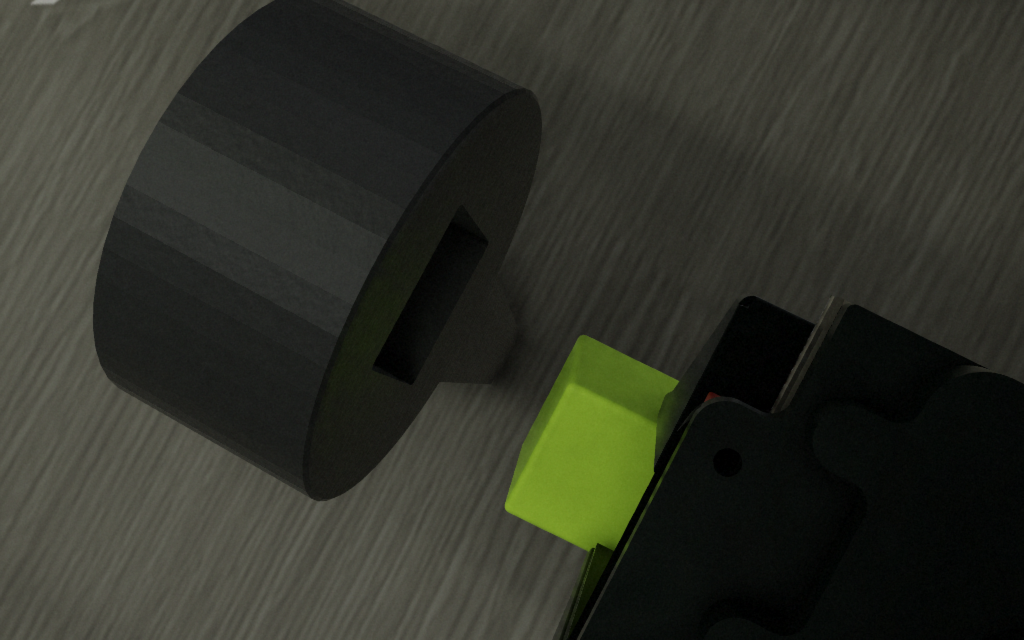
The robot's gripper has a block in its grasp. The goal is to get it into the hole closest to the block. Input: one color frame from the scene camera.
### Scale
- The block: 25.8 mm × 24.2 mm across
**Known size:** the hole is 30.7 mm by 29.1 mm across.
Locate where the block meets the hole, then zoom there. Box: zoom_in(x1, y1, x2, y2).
zoom_in(170, 0, 730, 560)
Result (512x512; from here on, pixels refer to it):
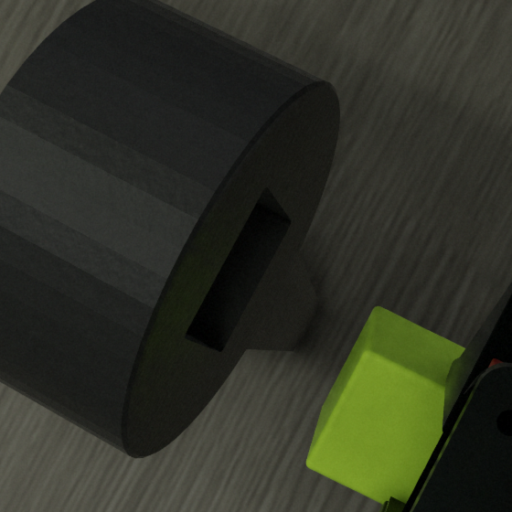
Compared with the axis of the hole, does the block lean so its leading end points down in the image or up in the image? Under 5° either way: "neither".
neither
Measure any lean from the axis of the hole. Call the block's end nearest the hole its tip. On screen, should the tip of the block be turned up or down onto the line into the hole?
up
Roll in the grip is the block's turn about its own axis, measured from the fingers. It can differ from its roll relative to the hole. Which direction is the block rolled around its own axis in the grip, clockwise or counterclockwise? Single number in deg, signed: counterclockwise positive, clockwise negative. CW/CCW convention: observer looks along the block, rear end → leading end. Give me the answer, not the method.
11.8
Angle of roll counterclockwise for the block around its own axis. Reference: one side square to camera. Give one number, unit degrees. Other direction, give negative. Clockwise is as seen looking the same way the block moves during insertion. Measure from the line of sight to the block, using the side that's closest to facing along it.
21.8
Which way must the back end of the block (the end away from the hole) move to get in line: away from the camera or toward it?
Toward it
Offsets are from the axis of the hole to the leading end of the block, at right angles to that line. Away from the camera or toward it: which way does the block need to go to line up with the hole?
toward
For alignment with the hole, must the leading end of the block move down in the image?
No
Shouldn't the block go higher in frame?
Yes
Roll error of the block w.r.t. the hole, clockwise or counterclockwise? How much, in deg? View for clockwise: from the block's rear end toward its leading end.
Counterclockwise, 21.9°
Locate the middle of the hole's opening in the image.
[242, 275]
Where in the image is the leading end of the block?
[341, 381]
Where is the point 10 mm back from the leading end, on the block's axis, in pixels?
[391, 406]
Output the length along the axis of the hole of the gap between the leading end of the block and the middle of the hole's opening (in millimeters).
24.9 mm
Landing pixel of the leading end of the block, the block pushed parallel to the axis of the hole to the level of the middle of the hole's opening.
[221, 317]
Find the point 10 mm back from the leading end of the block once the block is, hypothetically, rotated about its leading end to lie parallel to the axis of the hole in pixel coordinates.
[390, 408]
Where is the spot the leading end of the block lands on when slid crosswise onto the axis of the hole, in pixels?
[362, 338]
